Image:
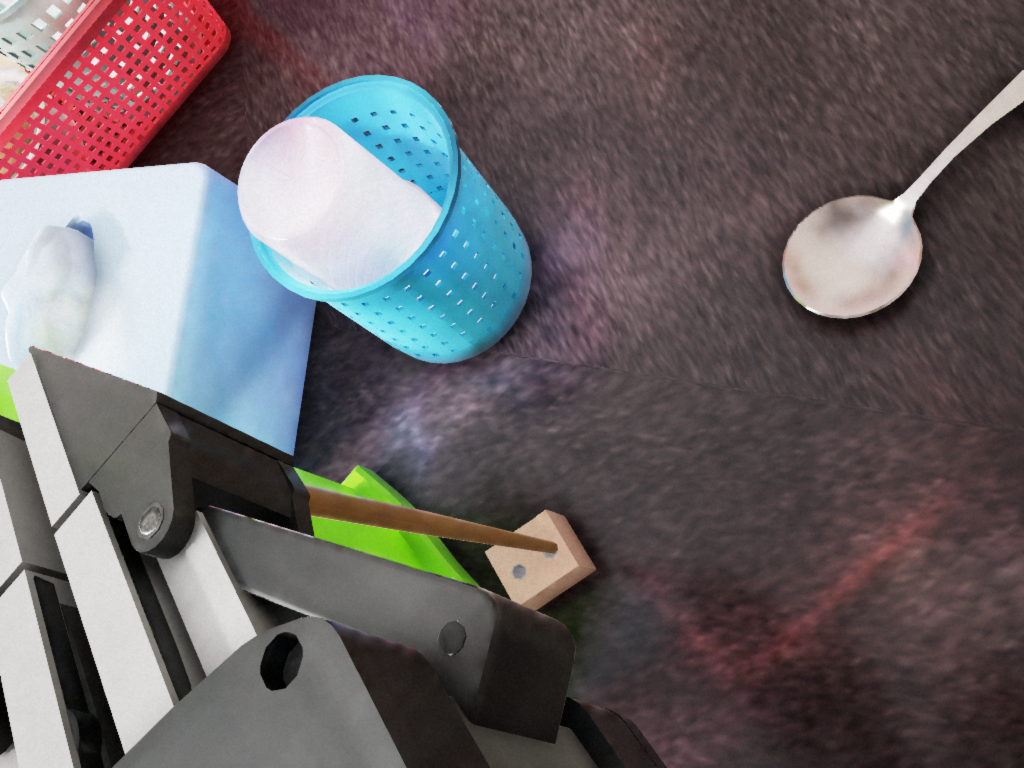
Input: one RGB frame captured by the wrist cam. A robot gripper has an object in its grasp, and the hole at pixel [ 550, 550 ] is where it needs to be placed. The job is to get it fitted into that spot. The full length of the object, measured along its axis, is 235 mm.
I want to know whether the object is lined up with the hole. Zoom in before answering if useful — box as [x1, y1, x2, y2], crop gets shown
[500, 500, 600, 600]
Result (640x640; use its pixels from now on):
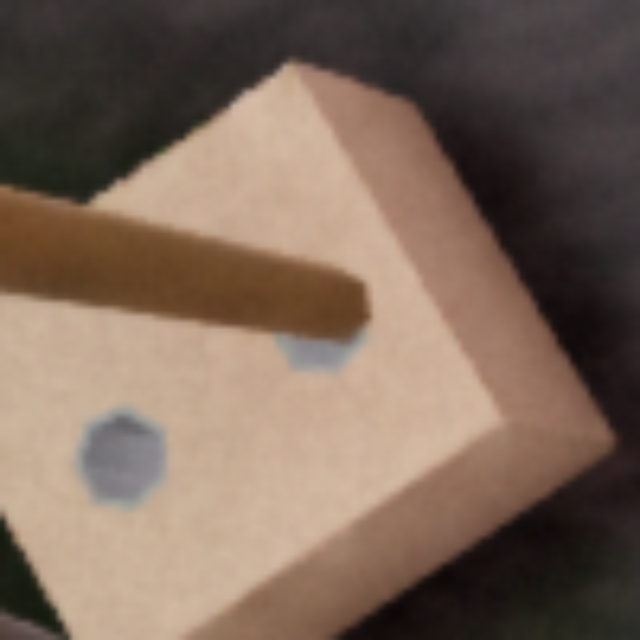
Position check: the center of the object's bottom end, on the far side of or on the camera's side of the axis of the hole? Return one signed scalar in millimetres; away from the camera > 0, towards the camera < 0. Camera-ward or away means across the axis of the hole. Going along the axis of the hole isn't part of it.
-8.3
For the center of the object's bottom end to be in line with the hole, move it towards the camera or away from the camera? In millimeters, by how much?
8.3 mm away
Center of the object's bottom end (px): (336, 306)
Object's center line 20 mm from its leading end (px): (216, 283)
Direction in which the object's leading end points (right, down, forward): [0.37, 0.22, 0.90]
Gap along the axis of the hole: 21.1 mm
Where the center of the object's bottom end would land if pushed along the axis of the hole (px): (447, 334)
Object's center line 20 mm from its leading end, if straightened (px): (219, 277)
